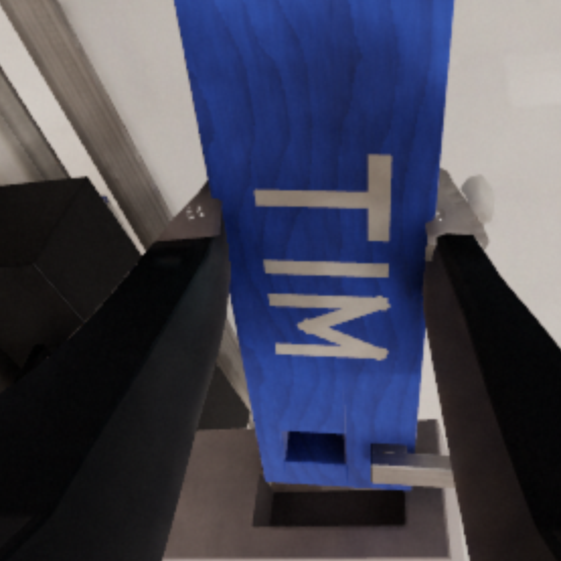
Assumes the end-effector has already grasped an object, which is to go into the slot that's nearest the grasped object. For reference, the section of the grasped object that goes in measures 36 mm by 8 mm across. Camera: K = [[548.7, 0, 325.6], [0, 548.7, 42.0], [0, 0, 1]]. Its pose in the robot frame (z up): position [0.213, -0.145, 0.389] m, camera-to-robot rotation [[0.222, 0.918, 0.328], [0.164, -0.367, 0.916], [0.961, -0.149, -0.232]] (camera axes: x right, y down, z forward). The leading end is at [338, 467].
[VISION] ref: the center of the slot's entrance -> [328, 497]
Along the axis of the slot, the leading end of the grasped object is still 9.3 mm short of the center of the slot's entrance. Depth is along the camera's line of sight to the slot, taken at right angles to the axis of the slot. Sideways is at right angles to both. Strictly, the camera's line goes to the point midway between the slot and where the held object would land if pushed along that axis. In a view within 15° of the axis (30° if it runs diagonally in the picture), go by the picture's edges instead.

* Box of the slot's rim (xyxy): [251, 468, 406, 527]
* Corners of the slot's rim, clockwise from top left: [259, 472], [403, 468], [406, 525], [251, 527]
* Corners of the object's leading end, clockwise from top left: [269, 445], [409, 453], [411, 491], [264, 482]
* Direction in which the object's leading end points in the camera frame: [0.04, 0.87, 0.49]
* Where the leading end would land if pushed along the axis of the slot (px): [346, 482]

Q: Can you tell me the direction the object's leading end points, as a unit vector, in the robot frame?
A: [0.97, 0.14, -0.21]

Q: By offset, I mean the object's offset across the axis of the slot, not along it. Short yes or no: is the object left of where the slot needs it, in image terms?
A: No

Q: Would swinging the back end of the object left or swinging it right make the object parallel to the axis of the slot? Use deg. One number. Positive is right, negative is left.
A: -12

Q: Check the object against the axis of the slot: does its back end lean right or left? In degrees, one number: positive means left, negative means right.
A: -12

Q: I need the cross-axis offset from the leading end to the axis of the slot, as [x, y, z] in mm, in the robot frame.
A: [0.7, -3.2, -4.6]

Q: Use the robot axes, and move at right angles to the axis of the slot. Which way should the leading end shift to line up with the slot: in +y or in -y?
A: -y
